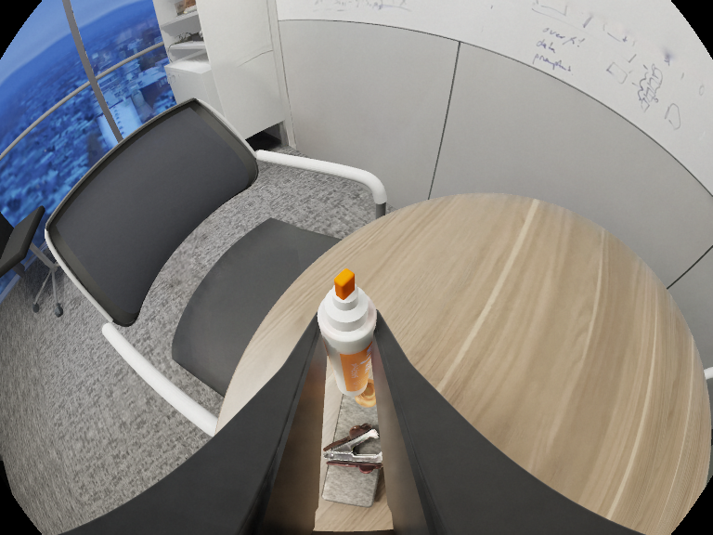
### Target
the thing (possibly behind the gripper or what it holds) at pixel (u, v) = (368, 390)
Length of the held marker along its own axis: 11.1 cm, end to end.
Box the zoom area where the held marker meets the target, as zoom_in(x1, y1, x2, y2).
zoom_in(290, 340, 390, 440)
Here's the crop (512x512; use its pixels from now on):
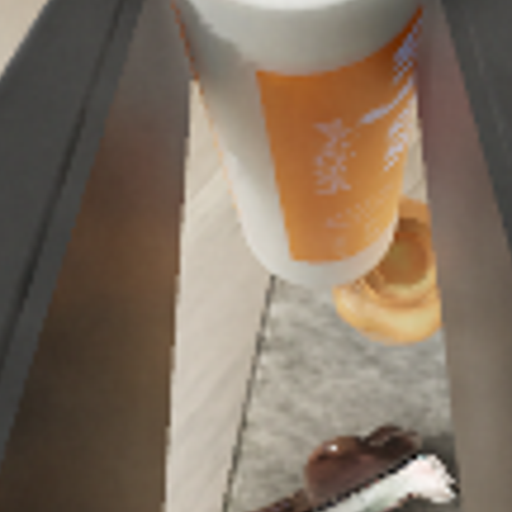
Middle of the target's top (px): (403, 258)
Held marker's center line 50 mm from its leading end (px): (309, 86)
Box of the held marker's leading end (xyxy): [243, 143, 395, 288]
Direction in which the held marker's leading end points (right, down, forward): [0.00, 0.58, 0.81]
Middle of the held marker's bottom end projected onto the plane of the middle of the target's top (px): (321, 230)
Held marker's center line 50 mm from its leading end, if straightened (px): (306, 103)

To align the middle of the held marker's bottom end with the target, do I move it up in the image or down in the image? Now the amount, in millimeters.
Down, 3.6 mm

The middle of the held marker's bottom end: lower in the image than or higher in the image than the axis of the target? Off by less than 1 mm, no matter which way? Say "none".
Higher

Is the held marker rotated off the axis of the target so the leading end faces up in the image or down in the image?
Down

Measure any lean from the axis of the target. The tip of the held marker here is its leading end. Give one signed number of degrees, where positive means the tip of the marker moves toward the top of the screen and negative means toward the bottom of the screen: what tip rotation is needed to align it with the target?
2

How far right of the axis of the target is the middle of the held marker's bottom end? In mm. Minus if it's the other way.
-9.9

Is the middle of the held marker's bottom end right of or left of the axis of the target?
Left
